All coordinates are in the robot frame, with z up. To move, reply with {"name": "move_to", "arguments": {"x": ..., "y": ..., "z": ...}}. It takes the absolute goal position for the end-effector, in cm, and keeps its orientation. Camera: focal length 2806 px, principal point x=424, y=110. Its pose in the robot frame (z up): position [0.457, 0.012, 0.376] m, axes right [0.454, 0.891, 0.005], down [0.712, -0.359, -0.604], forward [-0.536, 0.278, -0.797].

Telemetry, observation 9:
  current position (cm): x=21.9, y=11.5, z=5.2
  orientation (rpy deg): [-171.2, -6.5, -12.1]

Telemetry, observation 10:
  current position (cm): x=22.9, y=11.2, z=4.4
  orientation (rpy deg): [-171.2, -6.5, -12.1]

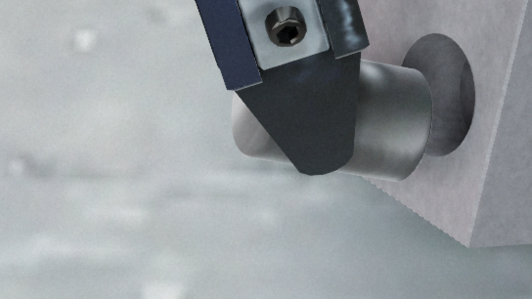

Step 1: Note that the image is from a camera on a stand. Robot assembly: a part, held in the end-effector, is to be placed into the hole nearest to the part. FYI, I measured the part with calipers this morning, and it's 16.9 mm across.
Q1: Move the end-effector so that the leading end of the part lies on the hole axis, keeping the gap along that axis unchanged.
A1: {"name": "move_to", "arguments": {"x": 22.4, "y": 11.3, "z": 4.5}}
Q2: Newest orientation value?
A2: [-171.2, -6.5, -12.1]
